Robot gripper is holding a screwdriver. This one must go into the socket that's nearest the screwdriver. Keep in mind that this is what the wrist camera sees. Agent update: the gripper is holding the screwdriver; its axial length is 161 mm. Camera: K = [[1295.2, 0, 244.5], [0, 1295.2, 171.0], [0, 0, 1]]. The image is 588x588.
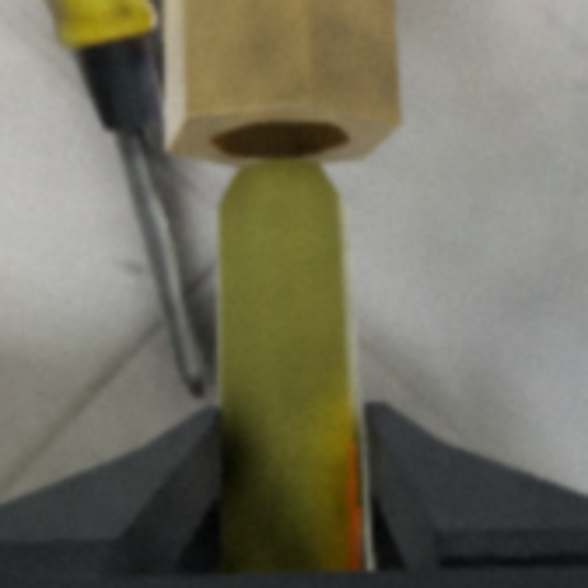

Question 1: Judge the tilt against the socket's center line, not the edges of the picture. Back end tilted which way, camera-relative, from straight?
Toward the camera.

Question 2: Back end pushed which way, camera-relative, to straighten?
Away from the camera.
